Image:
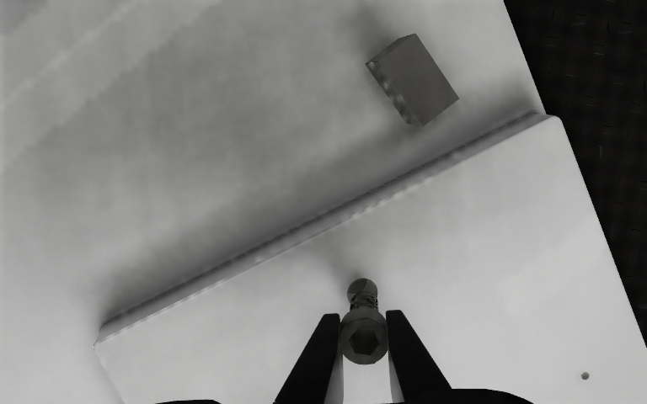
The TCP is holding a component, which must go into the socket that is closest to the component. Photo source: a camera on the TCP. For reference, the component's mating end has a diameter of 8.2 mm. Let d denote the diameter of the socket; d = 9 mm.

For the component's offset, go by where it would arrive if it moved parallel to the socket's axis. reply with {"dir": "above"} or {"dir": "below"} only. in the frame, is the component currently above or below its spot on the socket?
{"dir": "below"}
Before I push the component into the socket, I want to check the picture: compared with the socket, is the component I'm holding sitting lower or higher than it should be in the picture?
lower
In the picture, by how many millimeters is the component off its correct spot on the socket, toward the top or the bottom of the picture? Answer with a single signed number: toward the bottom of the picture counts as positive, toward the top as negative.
+2.9 mm
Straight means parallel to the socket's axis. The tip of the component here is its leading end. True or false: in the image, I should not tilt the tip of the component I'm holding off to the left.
False
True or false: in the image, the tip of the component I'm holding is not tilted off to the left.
True
